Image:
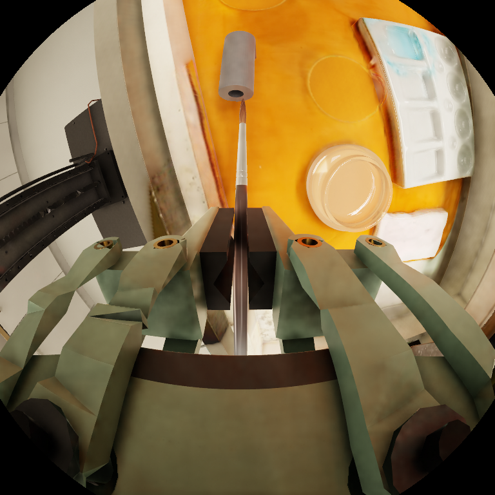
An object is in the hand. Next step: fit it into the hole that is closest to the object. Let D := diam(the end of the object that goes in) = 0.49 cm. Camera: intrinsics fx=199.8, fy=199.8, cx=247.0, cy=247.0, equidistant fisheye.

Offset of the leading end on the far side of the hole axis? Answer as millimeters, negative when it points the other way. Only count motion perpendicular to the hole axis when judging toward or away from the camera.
+2.5
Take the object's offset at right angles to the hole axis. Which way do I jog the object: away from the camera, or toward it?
toward
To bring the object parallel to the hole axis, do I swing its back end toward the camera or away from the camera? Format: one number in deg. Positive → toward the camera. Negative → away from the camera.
-5
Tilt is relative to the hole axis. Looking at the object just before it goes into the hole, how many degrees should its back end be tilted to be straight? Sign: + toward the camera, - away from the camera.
-5°
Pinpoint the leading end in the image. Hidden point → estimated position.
[243, 98]
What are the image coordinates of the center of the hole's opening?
[235, 93]
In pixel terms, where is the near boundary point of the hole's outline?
[236, 90]
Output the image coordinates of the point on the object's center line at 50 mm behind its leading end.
[241, 176]
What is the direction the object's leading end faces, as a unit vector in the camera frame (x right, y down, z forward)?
[0.01, -0.99, -0.13]
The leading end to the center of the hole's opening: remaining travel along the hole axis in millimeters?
1.8 mm
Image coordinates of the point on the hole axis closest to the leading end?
[235, 96]
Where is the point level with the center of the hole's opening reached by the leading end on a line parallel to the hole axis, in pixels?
[243, 96]
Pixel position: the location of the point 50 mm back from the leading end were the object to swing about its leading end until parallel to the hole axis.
[239, 178]
